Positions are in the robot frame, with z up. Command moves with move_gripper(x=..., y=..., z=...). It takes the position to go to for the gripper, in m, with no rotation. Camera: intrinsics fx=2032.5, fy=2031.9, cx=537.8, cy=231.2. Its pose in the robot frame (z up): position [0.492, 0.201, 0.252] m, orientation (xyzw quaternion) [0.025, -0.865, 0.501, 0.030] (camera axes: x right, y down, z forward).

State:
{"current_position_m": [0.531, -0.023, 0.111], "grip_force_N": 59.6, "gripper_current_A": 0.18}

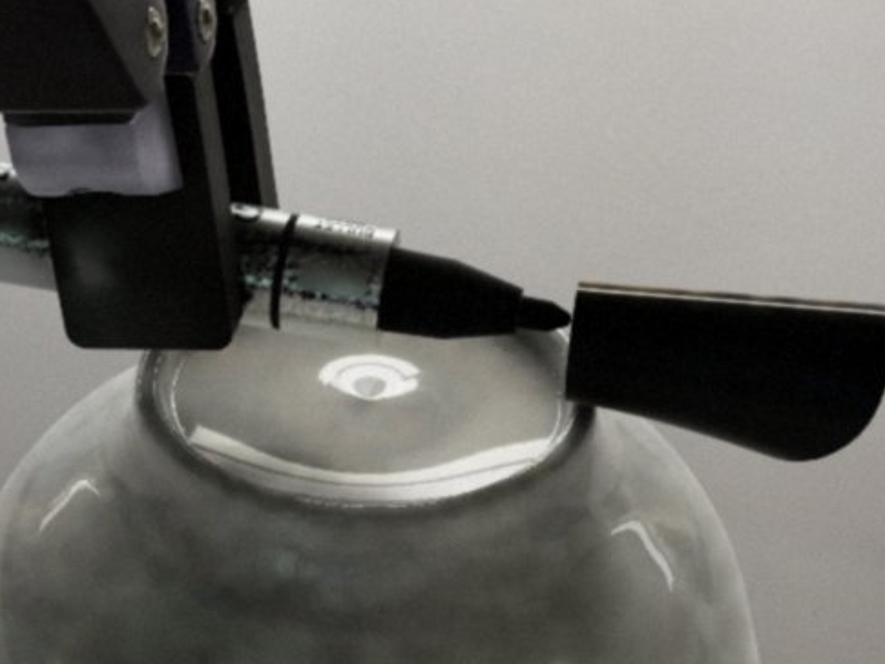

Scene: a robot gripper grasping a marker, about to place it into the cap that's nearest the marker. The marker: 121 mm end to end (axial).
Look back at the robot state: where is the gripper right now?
[0.531, -0.023, 0.111]
